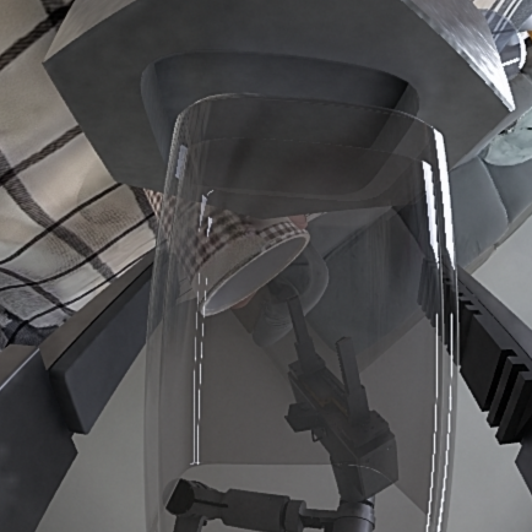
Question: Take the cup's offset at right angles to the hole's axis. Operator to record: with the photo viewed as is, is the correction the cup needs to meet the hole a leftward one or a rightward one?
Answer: Leftward
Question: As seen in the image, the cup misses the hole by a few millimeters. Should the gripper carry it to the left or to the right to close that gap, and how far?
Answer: To the left, 7.5 mm
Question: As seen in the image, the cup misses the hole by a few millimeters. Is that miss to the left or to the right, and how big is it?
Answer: To the right, 7.5 mm
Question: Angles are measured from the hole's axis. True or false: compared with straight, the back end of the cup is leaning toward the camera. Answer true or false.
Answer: false
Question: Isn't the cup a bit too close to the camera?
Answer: Yes
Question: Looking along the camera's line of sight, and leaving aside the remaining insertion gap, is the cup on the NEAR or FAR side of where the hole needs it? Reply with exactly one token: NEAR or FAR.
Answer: NEAR
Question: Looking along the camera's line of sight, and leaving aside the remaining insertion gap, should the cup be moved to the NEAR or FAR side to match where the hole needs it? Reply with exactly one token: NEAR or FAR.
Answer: FAR
